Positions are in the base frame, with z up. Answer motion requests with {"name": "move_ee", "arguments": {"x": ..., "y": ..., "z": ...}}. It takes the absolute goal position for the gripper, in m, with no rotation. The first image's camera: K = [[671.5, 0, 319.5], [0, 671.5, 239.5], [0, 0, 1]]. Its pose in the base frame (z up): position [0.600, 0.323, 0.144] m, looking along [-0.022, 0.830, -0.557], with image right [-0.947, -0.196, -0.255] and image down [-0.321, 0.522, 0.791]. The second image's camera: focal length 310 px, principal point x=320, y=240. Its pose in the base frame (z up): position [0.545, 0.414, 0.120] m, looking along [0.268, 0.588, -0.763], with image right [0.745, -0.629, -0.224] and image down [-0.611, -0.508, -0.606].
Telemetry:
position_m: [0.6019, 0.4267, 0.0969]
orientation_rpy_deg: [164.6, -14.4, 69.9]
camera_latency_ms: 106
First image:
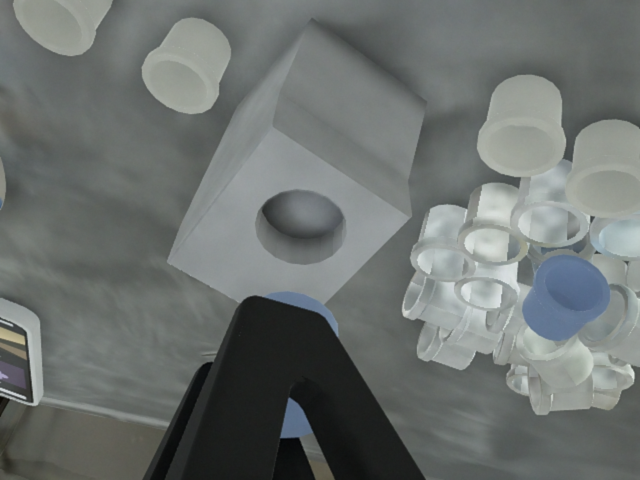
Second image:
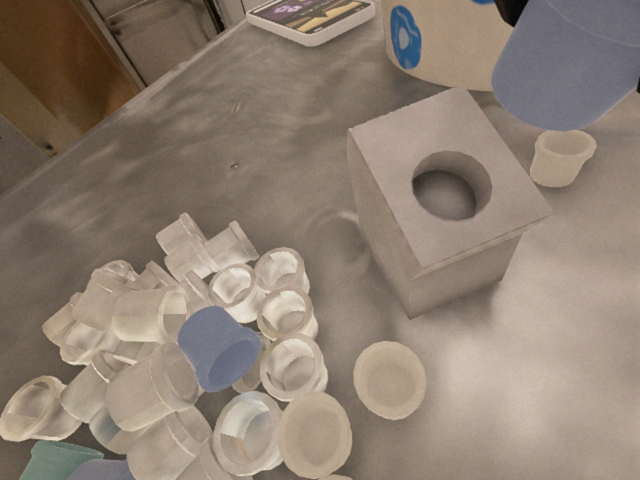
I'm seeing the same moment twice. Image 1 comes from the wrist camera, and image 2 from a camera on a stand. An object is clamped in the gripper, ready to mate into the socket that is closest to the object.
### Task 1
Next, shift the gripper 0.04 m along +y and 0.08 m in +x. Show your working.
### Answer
Now at [0.6019, 0.4267, 0.0969]
Move by [0.0800, 0.0400, 0.0000]
x: 0.6019 + 0.0800 = 0.6819
y: 0.4267 + 0.0400 = 0.4667
z: 0.0969 + 0.0000 = 0.0969
So: {"name": "move_ee", "arguments": {"x": 0.6819, "y": 0.4667, "z": 0.0969}}
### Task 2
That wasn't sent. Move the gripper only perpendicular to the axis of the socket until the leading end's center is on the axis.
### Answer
{"name": "move_ee", "arguments": {"x": 0.6019, "y": 0.4301, "z": 0.0982}}
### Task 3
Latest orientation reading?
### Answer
[164.6, -14.4, 69.9]
